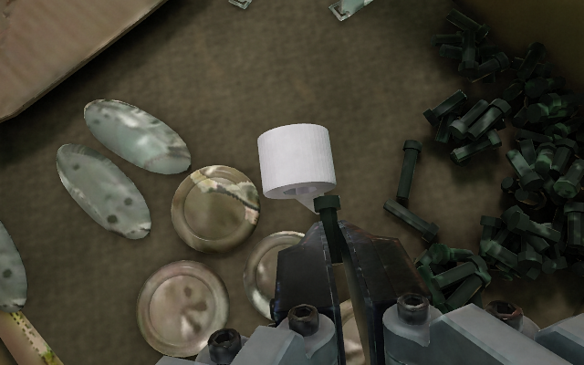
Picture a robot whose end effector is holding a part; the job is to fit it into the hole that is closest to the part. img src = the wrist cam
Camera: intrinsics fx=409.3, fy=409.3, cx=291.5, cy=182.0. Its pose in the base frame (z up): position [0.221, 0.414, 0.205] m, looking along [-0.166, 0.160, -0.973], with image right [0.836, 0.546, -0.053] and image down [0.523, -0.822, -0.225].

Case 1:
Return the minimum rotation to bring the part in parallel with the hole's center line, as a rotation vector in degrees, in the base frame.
[1, 1, 2]
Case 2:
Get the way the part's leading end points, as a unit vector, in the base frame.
[-0.63, 0.78, -0.03]
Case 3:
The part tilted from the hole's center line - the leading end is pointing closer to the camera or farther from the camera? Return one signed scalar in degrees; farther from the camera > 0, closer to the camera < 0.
2
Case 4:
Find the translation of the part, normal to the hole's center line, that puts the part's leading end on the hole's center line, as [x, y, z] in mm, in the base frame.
[-6.4, -5.4, -2.5]
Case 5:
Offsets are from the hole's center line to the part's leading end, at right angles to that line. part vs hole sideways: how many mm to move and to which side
8.5 mm, left
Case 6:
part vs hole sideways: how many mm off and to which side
8.5 mm, right
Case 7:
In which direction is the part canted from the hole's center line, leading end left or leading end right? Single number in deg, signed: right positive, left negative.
2
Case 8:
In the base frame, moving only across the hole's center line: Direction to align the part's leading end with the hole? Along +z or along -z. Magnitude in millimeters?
-z, 2.5 mm
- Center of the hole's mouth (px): (300, 190)
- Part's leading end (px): (326, 198)
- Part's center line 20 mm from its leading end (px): (333, 259)
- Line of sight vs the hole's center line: 78°
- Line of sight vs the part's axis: 78°
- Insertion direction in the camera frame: [-0.12, -0.97, 0.23]
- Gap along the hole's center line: 4.2 mm
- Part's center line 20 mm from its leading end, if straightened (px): (335, 259)
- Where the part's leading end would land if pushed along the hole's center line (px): (324, 186)
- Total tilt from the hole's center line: 2°
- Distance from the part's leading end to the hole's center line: 8.7 mm
